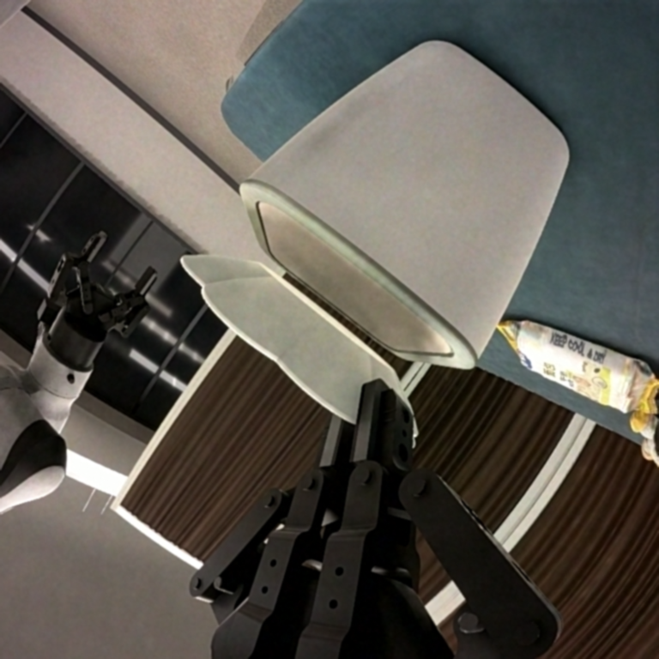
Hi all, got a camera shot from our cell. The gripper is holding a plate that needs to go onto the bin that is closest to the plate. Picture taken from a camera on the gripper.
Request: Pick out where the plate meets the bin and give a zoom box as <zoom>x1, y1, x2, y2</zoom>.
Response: <zoom>140, 130, 540, 530</zoom>
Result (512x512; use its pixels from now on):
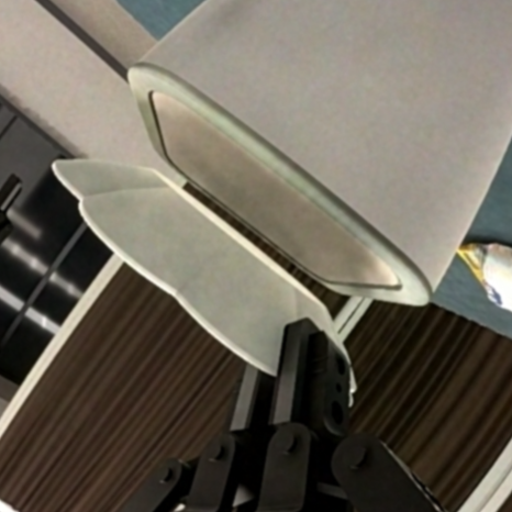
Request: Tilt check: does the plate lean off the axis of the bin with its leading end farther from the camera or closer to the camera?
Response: Closer
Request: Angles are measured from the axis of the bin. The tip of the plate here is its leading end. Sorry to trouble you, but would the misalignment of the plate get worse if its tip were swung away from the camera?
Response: No
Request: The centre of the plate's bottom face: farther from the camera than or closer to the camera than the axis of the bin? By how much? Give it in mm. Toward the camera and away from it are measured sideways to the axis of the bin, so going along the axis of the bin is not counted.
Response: Hard to tell from this view: probably between 2.0 mm closer and 9.0 mm farther. I'd look again from closer, or from another side.
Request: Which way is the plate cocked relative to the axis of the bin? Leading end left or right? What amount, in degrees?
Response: 1 degree right
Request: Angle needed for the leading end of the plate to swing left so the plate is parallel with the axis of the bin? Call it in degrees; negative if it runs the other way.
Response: 1
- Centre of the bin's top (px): (259, 208)
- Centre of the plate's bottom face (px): (239, 236)
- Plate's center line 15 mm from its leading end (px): (218, 262)
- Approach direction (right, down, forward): [0.60, -0.79, 0.09]
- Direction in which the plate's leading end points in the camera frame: [0.63, -0.78, -0.06]
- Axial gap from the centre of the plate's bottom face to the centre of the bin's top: 15.0 mm
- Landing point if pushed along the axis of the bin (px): (258, 211)
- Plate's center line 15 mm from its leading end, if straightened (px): (219, 263)
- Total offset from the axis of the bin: 6.0 mm
